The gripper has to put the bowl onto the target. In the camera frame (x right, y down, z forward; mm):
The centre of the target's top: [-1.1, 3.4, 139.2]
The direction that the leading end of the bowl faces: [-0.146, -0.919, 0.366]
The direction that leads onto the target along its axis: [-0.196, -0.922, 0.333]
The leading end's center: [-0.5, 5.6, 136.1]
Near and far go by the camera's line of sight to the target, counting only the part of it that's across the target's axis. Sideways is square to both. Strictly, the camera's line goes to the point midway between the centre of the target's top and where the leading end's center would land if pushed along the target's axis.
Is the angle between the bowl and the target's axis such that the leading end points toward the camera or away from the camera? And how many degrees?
Away, 2°

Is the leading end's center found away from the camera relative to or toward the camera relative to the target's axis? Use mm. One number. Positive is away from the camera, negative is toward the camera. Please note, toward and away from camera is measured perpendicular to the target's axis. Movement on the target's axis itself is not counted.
-2.2

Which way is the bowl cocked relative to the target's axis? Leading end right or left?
Right
